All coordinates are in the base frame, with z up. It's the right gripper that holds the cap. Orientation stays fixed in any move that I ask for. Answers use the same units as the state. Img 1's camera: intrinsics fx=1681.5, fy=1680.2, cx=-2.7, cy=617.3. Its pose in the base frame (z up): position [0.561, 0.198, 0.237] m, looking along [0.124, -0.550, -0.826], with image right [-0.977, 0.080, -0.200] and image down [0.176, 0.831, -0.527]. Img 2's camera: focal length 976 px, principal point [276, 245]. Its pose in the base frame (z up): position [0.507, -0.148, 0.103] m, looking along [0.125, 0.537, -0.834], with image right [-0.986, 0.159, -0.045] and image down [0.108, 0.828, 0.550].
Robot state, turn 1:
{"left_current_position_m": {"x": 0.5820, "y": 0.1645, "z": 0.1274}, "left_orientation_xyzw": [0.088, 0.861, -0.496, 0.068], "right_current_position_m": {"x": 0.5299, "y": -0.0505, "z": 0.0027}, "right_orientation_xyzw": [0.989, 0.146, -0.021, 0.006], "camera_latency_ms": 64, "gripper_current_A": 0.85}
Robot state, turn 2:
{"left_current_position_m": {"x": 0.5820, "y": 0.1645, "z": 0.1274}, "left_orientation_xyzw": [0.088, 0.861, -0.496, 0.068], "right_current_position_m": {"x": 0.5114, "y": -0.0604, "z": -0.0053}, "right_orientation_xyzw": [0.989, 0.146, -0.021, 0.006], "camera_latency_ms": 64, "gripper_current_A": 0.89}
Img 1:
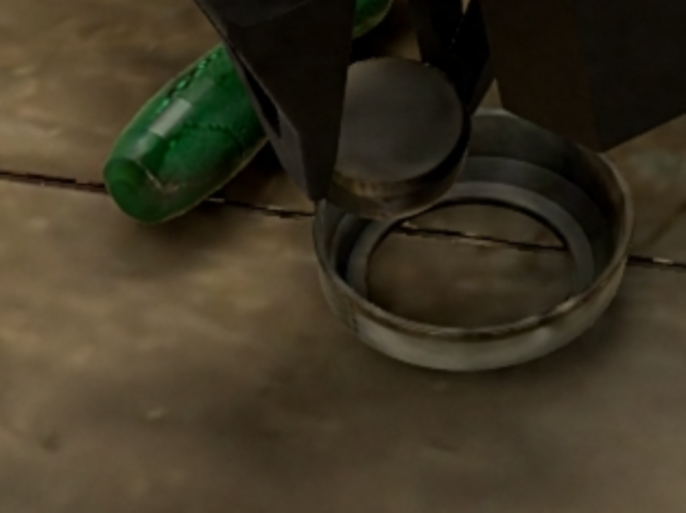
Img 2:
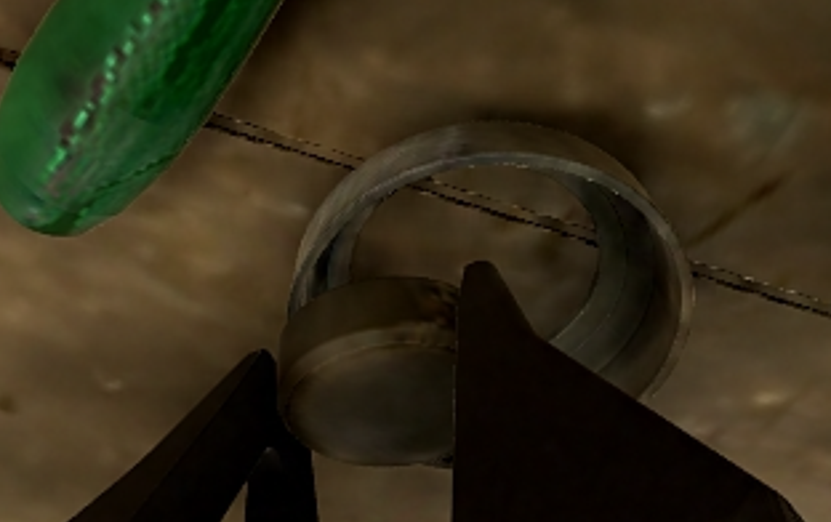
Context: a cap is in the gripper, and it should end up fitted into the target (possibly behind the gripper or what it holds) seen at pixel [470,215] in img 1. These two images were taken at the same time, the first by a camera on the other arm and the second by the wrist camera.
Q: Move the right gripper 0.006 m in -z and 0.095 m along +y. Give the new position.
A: {"x": 0.5114, "y": 0.0346, "z": -0.0113}
